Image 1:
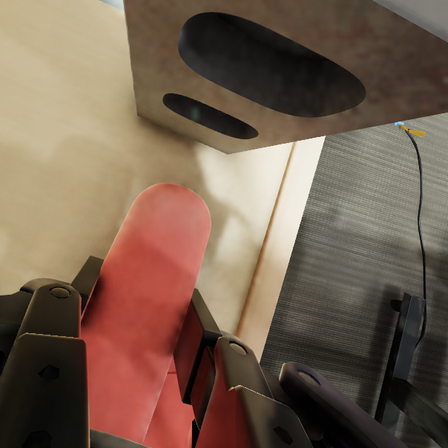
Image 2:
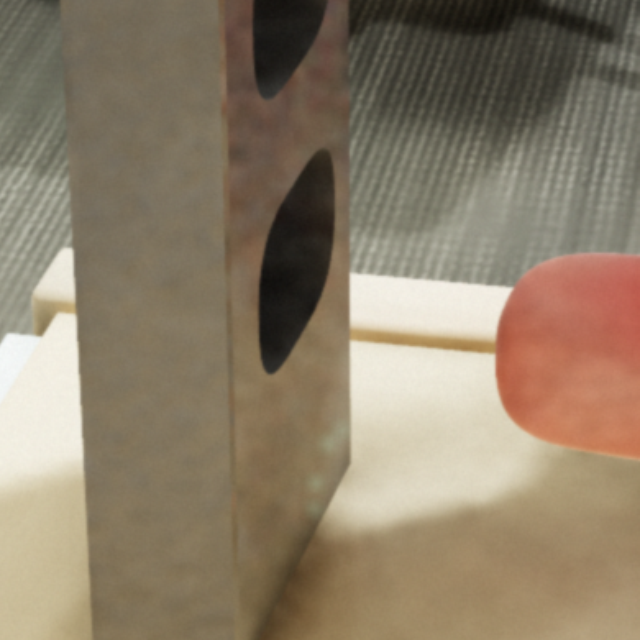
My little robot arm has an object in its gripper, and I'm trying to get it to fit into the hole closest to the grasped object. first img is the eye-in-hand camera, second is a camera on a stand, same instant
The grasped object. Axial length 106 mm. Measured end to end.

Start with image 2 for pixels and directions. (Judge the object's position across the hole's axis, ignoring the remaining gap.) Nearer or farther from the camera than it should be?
farther
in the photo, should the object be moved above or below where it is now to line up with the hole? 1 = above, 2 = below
1
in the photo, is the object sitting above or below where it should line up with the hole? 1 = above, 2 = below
2
